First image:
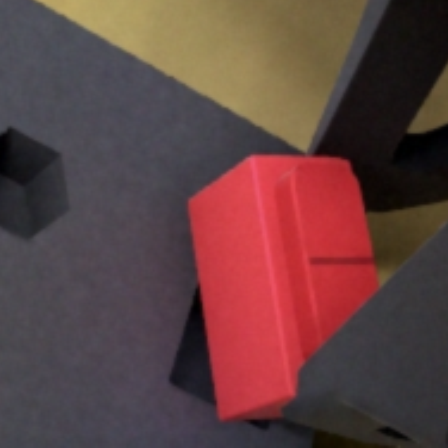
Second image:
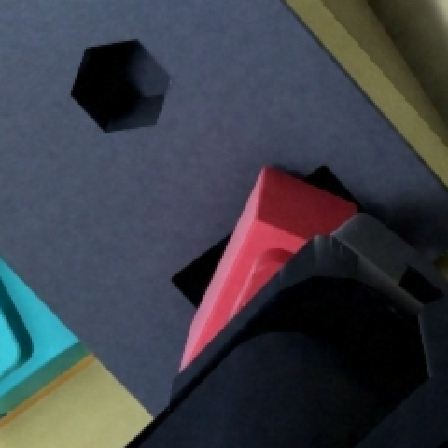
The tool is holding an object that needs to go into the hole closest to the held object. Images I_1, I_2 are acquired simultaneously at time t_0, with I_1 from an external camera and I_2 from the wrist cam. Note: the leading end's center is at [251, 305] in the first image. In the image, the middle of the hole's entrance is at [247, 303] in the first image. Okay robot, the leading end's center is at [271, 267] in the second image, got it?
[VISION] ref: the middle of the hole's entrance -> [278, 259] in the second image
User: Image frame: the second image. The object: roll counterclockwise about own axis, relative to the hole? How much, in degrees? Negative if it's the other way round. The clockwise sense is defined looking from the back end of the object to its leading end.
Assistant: 27

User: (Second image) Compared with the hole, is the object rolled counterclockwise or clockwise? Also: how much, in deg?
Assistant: 27° counterclockwise

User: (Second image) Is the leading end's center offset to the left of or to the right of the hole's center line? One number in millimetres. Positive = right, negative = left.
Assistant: -1.0

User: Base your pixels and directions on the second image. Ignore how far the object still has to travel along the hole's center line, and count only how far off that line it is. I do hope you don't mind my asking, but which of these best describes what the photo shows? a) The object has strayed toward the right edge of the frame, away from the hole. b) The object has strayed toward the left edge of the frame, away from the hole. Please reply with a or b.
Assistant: b

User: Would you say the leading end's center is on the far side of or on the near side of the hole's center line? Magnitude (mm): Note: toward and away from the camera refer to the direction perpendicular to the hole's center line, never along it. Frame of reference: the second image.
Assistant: 0.5 mm to the far side

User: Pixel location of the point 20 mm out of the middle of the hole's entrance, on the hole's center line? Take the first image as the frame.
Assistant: [326, 266]

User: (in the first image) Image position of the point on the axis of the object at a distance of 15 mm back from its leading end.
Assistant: [305, 278]

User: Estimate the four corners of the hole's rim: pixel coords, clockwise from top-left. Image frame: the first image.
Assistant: [228, 183], [318, 232], [267, 432], [167, 382]

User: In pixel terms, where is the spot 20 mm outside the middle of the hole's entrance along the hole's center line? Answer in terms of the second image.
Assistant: [276, 326]

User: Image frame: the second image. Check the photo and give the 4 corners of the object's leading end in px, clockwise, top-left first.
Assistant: [264, 164], [357, 204], [277, 365], [189, 327]

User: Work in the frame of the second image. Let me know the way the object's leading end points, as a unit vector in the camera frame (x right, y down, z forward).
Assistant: [0.15, -0.26, 0.95]

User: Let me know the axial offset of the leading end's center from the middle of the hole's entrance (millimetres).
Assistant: 2.0

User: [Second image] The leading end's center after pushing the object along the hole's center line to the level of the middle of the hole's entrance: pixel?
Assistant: [271, 261]

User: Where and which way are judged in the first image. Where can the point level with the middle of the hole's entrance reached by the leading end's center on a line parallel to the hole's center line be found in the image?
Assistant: [243, 308]
